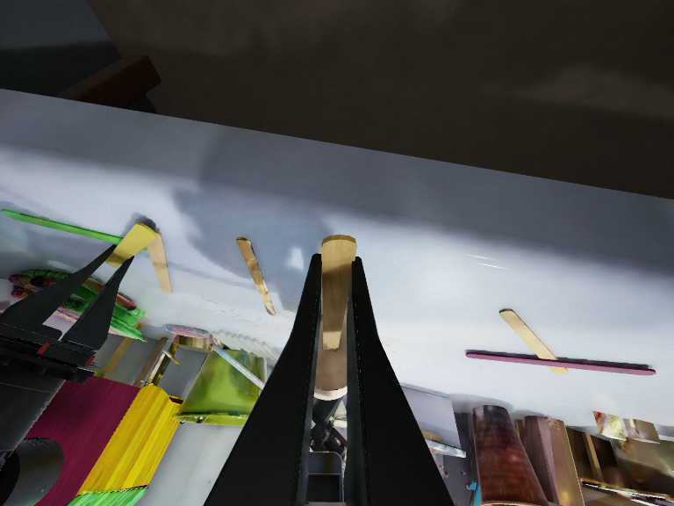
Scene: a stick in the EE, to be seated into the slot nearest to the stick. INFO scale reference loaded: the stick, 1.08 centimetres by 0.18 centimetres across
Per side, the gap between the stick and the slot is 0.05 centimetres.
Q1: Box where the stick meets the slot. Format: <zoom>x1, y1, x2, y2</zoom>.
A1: <zoom>280, 300, 380, 400</zoom>
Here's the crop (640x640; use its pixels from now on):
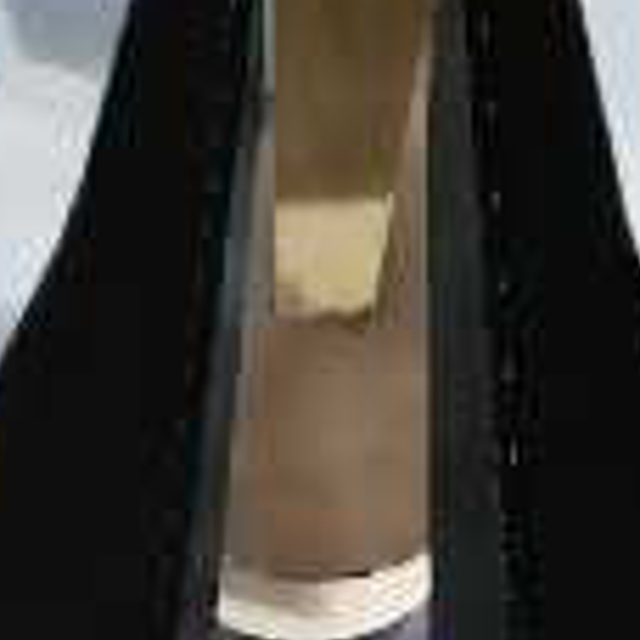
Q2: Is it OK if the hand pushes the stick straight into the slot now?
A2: Not yet. Tilt the stick's back end 3 degrees toward the top of the picture, pivoting on its leading end. Twist it 15 degrees clockwise, as seen from its back end. Then push it straight in.
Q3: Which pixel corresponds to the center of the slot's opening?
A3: (320, 311)
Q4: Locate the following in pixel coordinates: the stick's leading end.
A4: (325, 302)
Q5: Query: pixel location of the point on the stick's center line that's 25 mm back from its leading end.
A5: (329, 246)
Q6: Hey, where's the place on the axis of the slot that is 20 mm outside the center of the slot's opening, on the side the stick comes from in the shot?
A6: (326, 260)
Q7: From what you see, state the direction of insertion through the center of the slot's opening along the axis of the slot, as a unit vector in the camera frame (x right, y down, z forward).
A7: [-0.05, 0.57, 0.82]
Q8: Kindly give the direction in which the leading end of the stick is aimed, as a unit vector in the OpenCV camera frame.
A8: [-0.04, 0.53, 0.84]
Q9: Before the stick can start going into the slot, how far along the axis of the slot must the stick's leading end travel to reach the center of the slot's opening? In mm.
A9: Can't tell exactly when looking along the axis: about 0 to 16 mm. A side view would settle it.
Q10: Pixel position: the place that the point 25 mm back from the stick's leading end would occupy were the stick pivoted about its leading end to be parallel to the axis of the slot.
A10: (332, 235)
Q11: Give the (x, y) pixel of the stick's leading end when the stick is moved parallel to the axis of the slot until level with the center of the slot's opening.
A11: (323, 314)
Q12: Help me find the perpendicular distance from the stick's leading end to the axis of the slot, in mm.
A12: 0.5 mm
